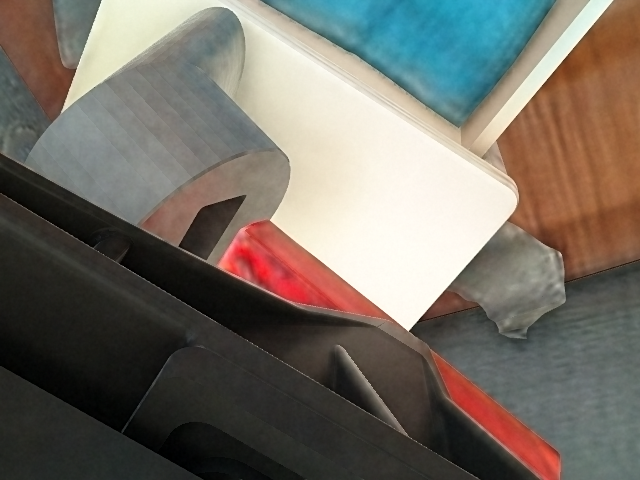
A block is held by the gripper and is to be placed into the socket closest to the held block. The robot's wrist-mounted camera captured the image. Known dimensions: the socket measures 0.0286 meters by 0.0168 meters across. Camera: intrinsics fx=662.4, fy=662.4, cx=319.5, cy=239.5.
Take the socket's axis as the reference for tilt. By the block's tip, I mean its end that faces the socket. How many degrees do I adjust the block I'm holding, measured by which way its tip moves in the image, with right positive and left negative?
8.5°
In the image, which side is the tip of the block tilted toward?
Left
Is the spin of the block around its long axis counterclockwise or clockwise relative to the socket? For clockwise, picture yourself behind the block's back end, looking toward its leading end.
Clockwise
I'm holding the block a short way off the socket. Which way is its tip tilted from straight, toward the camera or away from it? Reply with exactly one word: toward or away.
toward
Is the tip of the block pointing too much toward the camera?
Yes
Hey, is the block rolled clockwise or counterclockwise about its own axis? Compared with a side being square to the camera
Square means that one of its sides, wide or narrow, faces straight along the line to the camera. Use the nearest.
Counterclockwise
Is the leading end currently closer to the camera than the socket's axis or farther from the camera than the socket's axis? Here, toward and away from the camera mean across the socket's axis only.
Closer
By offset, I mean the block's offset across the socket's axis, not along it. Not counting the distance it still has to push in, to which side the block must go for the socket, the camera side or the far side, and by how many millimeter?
To the far side, 2.5 mm.
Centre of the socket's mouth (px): (201, 240)
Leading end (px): (225, 265)
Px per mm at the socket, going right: 4.1
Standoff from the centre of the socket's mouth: 9.8 mm
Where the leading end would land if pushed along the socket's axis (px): (199, 236)
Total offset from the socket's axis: 2.6 mm
